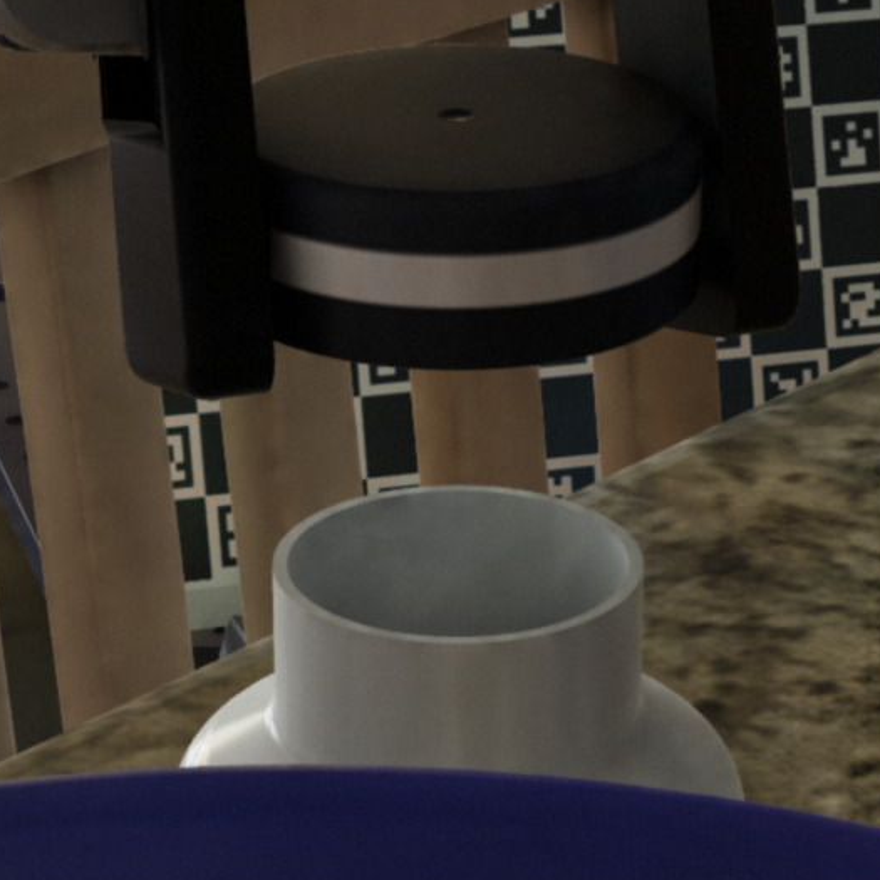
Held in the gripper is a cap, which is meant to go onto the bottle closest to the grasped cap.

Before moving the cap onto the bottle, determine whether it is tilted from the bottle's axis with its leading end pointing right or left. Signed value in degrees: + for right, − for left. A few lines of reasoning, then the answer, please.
Leading end at (456, 282)
10 mm back along its center line: (456, 166)
If it were straight, that would be at (456, 167)
The difference has a component of 0.4 px left
At about 12.38 px/mm, that's 0.4 / 12.38 = 0.0 mm
Its back end leans asin(0.0 / 10) = 0° that way
So: 0
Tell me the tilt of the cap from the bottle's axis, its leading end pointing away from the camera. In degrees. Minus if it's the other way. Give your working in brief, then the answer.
Leading end at (456, 282)
10 mm back along its center line: (456, 166)
If it were straight, that would be at (456, 167)
The difference has a component of 0.6 px away from the camera
At about 4.26 px/mm, that's 0.6 / 4.26 = 0.1 mm
Its back end leans asin(0.1 / 10) = 1° that way, so its leading end points toward the camera
So: -1
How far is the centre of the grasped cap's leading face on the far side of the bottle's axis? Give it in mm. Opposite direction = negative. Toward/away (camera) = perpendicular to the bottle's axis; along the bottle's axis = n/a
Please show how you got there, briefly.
Leading end at (456, 282), bottle at (458, 561)
Gap along the axis ≈ 26.8 mm
Pushed straight on, it lands at (456, 578)
Its miss has a component of 17.5 px toward the camera
Scale that way ≈ 5.04 px/mm
Offset = 17.5 / 5.04 = 3.5 mm
So: -3.5
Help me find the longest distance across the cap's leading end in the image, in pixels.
487 px
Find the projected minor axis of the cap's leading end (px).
173 px
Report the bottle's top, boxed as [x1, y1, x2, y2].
[273, 486, 639, 642]
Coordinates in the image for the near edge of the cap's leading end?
(456, 373)
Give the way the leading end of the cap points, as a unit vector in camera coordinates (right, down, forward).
[-0.01, 0.90, 0.43]
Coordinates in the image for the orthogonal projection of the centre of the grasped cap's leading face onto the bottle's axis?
(458, 267)
